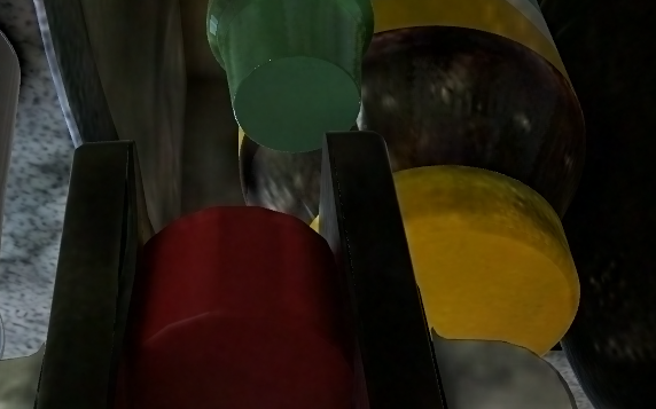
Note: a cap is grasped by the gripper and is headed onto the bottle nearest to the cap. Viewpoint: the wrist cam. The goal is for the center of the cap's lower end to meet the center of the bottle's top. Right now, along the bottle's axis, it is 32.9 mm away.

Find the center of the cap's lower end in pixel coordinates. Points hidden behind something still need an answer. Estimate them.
[236, 283]
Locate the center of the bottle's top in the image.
[296, 106]
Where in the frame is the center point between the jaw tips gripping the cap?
[230, 186]
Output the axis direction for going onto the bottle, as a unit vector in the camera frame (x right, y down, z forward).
[0.01, -0.67, 0.75]
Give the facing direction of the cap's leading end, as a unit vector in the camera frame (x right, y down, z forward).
[-0.01, -0.61, 0.80]
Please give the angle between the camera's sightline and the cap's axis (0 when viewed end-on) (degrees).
47°
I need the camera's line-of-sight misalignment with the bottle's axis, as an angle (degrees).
40°
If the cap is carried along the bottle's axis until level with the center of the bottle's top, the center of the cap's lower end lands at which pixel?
[236, 93]
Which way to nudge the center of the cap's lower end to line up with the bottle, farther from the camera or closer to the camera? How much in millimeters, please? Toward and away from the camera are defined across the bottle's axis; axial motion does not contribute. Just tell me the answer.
farther, 2.7 mm
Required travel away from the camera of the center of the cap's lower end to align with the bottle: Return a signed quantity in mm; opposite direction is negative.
2.7
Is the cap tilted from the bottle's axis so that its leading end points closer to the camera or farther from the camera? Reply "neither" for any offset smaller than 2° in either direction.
farther
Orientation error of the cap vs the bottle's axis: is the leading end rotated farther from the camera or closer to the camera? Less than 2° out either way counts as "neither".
farther
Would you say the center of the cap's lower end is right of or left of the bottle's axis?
left
